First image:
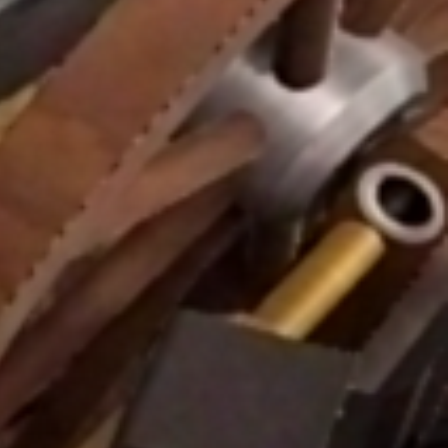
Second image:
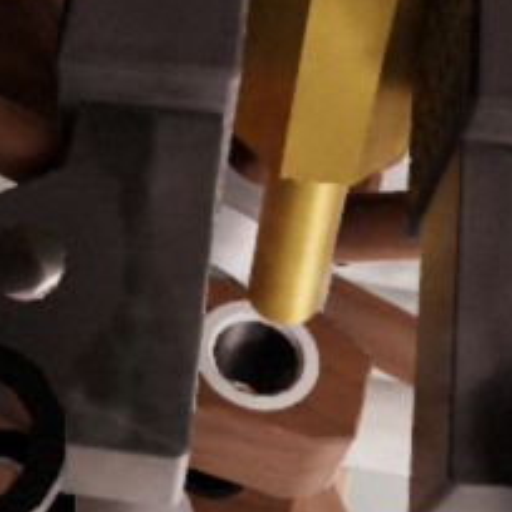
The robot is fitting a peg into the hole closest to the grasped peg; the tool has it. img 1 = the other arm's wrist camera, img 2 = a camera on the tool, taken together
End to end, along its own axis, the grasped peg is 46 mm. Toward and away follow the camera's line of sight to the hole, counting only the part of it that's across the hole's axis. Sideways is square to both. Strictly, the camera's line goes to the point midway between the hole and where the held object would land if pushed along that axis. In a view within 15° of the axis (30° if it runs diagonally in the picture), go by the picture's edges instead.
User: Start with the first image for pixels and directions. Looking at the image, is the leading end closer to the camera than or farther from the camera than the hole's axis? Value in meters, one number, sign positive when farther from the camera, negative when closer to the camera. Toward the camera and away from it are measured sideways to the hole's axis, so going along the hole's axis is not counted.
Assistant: 0.000
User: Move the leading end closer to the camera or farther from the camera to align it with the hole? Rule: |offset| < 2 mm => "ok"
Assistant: ok
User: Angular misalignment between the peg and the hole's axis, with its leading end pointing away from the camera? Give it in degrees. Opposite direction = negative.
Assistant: -5
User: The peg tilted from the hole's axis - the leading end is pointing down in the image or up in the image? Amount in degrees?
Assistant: up, 7°
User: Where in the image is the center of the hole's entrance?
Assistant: (401, 202)
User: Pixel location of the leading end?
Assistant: (363, 235)
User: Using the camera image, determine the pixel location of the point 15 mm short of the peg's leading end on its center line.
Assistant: (280, 322)
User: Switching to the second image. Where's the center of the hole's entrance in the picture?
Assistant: (257, 355)
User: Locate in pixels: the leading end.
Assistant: (283, 299)
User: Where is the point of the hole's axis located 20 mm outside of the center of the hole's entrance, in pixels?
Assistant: (329, 173)
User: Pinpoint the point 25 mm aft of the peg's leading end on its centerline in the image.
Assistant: (330, 59)
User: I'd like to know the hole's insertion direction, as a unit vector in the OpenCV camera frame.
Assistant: [-0.26, 0.68, 0.69]
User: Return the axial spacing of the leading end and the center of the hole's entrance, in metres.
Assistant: 0.007 m
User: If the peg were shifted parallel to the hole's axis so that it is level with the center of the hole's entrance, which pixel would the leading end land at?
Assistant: (259, 359)
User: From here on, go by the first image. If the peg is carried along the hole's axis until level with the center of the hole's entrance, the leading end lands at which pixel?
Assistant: (405, 203)
